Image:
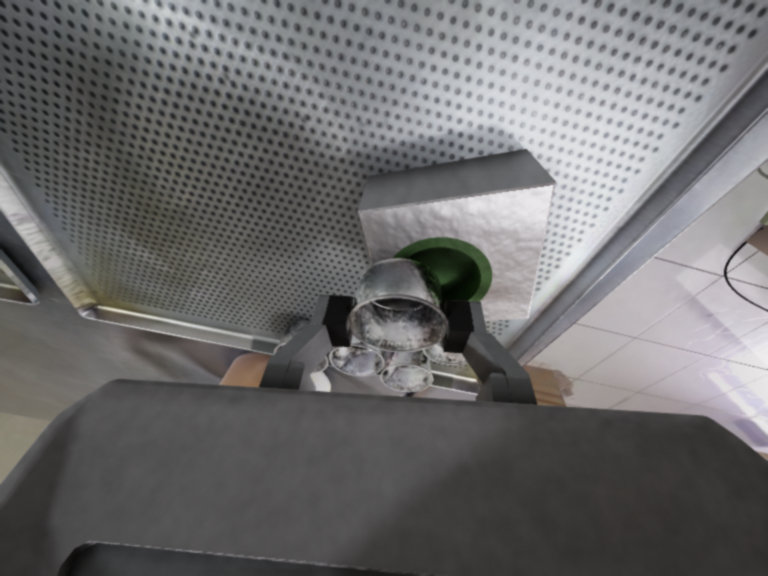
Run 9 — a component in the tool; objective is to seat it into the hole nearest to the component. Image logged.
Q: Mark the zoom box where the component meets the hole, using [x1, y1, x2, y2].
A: [230, 140, 540, 450]
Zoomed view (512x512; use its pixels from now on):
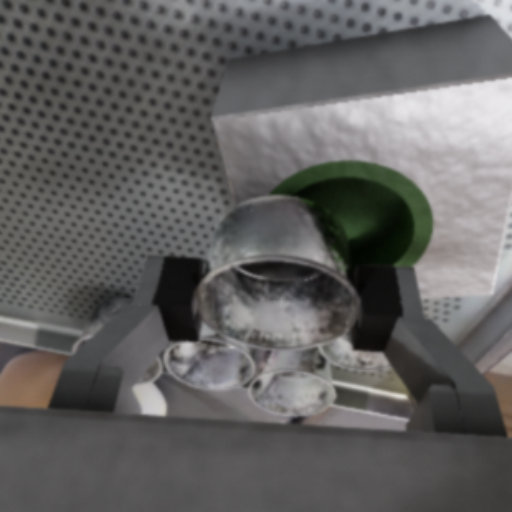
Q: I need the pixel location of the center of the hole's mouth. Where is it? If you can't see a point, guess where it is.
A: [341, 235]
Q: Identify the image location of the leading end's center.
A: [279, 241]
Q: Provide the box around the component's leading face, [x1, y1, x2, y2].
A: [213, 192, 347, 281]
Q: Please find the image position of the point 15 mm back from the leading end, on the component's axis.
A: [277, 283]
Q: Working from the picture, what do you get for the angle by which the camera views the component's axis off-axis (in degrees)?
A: 48°
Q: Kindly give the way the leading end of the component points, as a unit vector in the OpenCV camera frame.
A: [0.07, -0.75, 0.66]
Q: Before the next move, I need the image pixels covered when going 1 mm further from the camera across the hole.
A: 2.5
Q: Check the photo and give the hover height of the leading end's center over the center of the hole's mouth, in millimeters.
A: 4.6 mm
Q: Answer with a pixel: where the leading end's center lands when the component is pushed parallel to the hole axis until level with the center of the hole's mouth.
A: [280, 231]
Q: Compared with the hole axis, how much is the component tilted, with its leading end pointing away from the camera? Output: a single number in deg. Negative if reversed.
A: -6
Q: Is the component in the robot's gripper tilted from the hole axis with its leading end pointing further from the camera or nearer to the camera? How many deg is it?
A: nearer, 6°
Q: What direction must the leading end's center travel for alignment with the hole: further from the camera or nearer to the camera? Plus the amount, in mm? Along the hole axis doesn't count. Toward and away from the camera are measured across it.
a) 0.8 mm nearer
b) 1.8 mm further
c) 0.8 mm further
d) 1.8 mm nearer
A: b
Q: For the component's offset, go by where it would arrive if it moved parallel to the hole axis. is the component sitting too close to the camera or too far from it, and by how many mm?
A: too close to the camera, 1.8 mm
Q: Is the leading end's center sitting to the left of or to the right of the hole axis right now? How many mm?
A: left, 18.1 mm
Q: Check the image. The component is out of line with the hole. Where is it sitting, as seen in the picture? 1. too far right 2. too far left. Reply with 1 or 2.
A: 2
